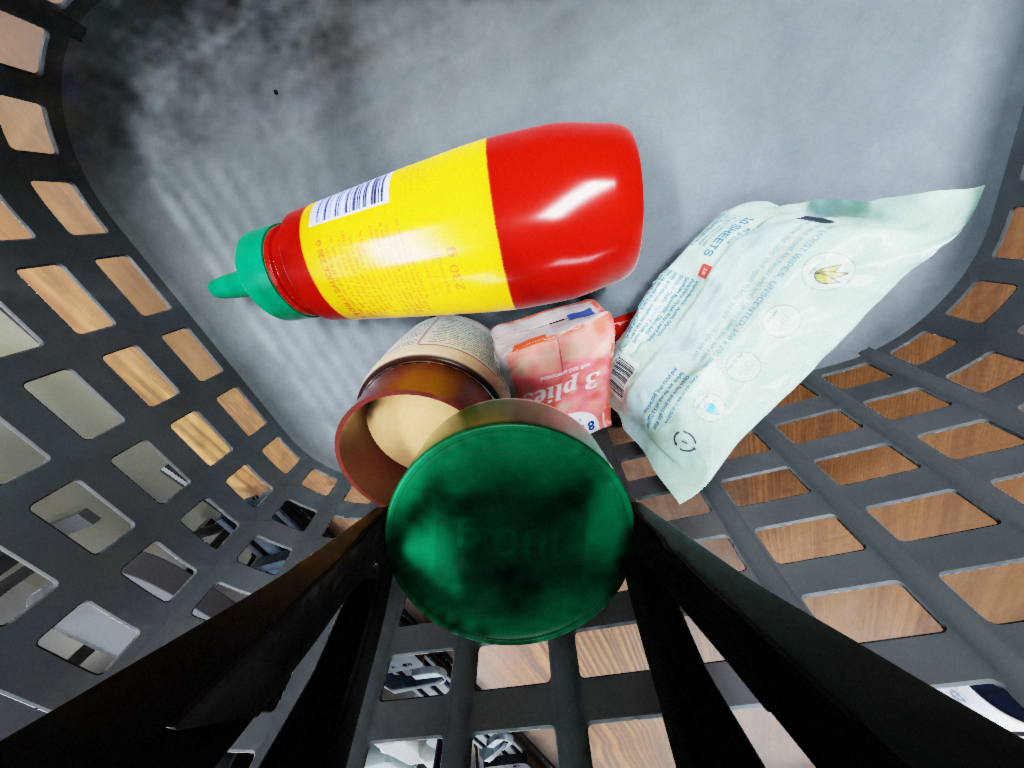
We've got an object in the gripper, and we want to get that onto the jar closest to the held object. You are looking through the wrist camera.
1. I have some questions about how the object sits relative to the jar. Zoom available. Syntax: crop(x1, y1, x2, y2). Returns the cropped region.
crop(180, 168, 780, 768)
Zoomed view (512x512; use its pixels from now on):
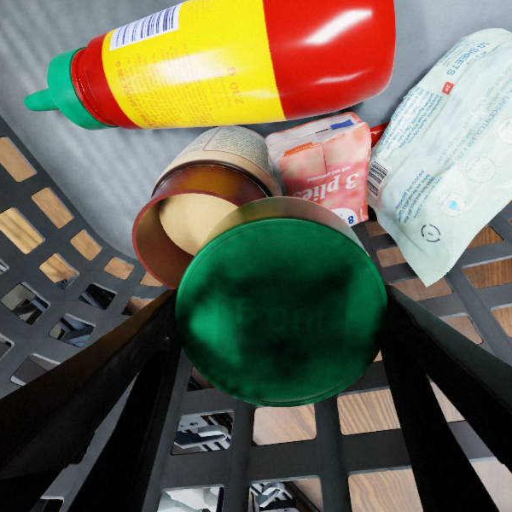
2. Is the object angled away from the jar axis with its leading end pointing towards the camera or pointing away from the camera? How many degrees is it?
Away, 16 deg
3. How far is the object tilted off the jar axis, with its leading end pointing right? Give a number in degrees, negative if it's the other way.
2
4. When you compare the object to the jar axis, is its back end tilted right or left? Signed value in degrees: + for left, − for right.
2
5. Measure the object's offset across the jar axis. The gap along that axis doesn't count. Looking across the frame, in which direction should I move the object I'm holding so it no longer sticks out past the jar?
To the left.
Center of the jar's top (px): (202, 250)
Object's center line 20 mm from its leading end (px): (282, 311)
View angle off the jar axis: 44 deg
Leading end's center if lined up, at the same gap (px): (193, 270)
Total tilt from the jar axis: 16 deg
